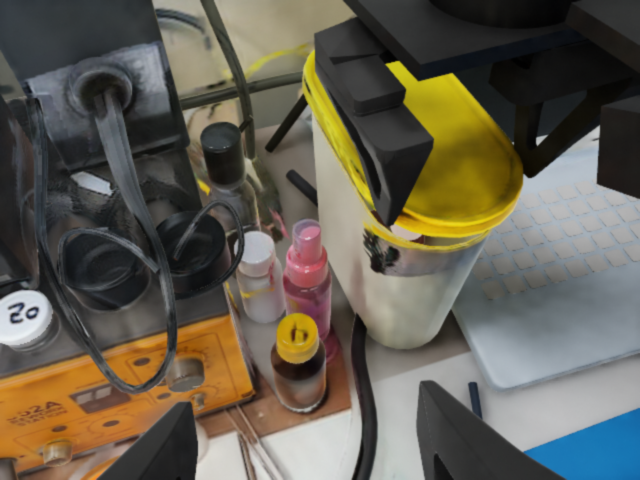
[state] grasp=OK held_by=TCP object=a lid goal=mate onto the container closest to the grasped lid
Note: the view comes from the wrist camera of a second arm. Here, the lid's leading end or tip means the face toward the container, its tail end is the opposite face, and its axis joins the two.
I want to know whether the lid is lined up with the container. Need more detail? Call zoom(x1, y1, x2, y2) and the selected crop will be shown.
zoom(160, 20, 550, 410)
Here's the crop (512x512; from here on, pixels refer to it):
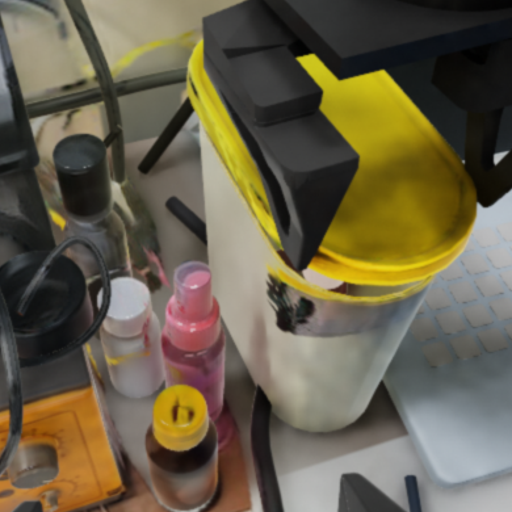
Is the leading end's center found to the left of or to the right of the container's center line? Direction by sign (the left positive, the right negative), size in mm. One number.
1
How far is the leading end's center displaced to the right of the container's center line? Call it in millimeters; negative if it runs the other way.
-1
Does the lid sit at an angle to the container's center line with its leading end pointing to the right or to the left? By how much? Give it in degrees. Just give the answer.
Left, 1 degree
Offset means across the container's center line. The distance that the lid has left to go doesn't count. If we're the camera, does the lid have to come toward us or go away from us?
away from us
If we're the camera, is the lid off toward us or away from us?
toward us
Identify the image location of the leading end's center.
x=318, y=139
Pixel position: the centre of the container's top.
x=315, y=167
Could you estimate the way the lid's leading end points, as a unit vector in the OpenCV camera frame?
[-0.02, 0.58, 0.82]
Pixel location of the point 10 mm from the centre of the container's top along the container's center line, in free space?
x=317, y=151
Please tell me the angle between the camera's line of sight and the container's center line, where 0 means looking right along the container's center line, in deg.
47 degrees
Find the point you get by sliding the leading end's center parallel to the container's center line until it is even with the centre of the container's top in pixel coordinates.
x=311, y=179
